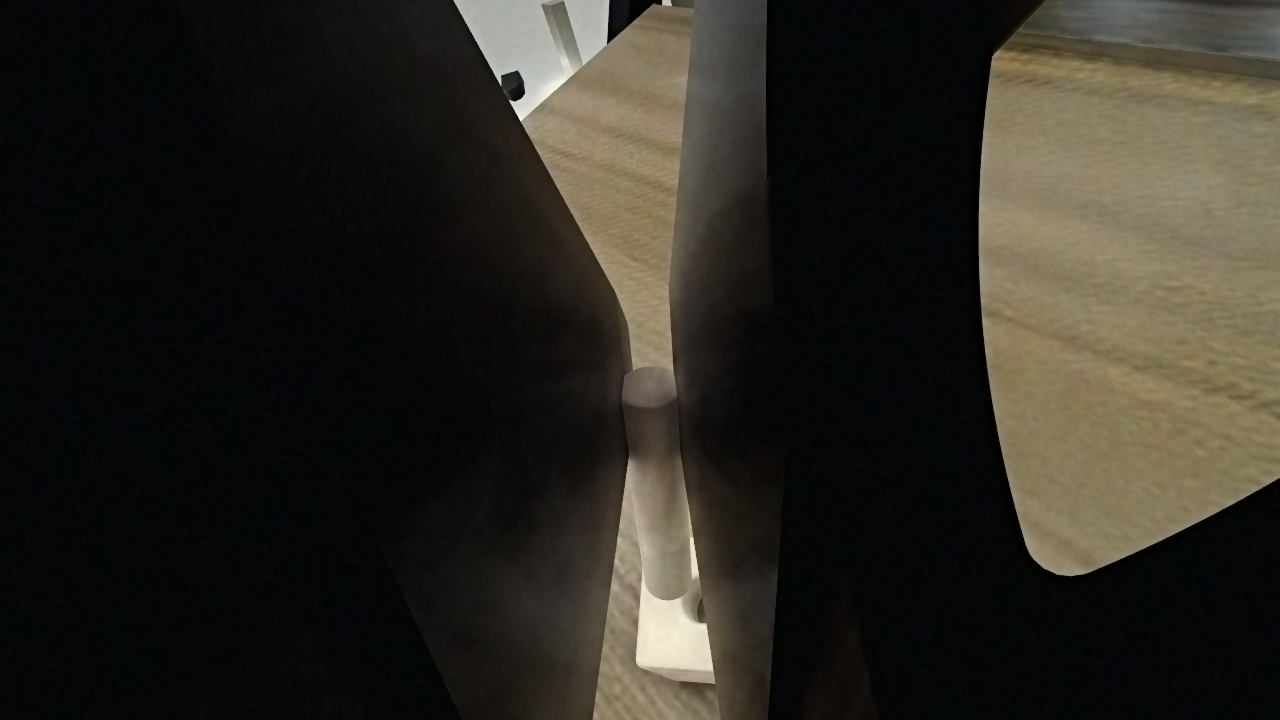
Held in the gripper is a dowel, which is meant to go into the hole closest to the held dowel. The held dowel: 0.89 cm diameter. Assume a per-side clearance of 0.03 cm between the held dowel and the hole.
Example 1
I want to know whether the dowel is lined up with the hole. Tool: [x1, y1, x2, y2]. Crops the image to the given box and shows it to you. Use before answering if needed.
[540, 440, 780, 680]
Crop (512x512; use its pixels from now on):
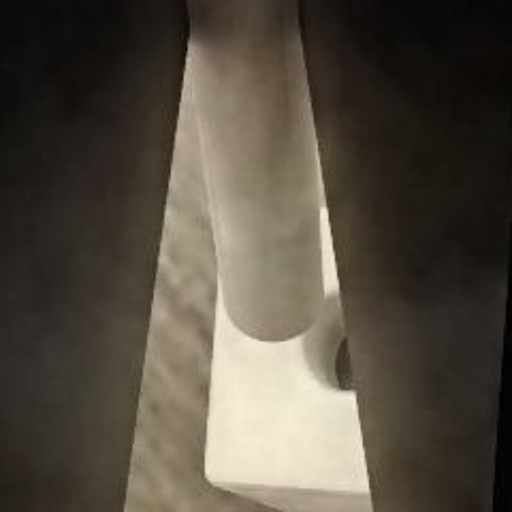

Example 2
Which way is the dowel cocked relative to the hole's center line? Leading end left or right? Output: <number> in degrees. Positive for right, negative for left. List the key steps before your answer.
Leading end at x=273, y=297
30 mm back along its center line: x=251, y=69
If it were straight, that would be at x=144, y=193
The difference has a component of 95.1 px right
At about 13.33 px/mm, that's 95.1 / 13.33 = 7.1 mm
Its back end leans asin(7.1 / 30) = 14° that way, so its leading end points left
Final answer: -14

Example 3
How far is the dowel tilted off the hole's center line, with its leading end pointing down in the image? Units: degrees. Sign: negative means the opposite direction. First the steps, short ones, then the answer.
Leading end at x=273, y=297
30 mm back along its center line: x=251, y=69
If it were straight, that would be at x=144, y=193
The difference has a component of 123.0 px up in the image
At about 13.53 px/mm, that's 123.0 / 13.53 = 9.1 mm
Its back end leans asin(9.1 / 30) = 18° that way, so its leading end points down in the image
Final answer: 18

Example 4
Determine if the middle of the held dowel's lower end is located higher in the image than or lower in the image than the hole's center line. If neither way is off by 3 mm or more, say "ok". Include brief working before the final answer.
Leading end at x=273, y=297, hole at x=345, y=339
Gap along the axis ≈ 26.8 mm
Pushed straight in, it lands at x=350, y=358
Its miss has a component of 19.5 px down in the image
Scale that way ≈ 10.12 px/mm
Offset = 19.5 / 10.12 = 1.9 mm
Final answer: ok
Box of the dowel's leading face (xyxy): [223, 252, 324, 344]
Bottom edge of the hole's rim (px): x=348, y=392
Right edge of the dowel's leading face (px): x=324, y=299
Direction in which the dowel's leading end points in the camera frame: [0.08, 0.78, 0.61]
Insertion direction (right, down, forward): [0.33, 0.53, 0.78]
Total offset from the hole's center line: 2.0 mm
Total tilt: 23 degrees
